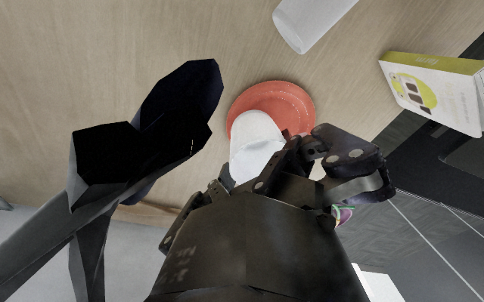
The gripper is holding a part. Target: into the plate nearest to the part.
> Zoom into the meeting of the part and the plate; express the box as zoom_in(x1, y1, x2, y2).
zoom_in(170, 40, 340, 210)
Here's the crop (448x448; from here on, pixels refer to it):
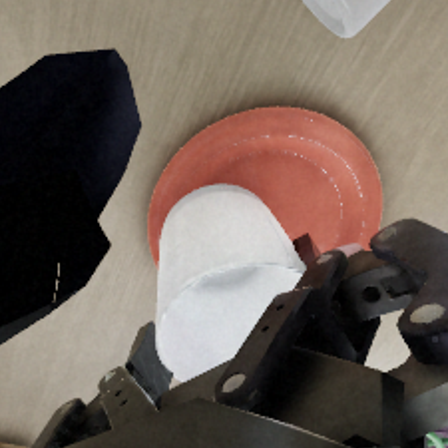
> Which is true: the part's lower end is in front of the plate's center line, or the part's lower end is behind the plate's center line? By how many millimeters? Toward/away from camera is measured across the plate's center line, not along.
in front, 11 mm
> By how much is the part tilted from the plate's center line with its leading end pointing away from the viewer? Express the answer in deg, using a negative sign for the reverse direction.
-1
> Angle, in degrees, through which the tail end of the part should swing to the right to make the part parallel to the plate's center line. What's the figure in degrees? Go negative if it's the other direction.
-1
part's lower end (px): x=217, y=237
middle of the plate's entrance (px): x=266, y=235
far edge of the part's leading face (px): x=232, y=280
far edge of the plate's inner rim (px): x=285, y=307
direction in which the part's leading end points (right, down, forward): [-0.07, -0.59, 0.80]
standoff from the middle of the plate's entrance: 4 mm
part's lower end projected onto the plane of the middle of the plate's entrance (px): x=216, y=234
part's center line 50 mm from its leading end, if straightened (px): x=227, y=288
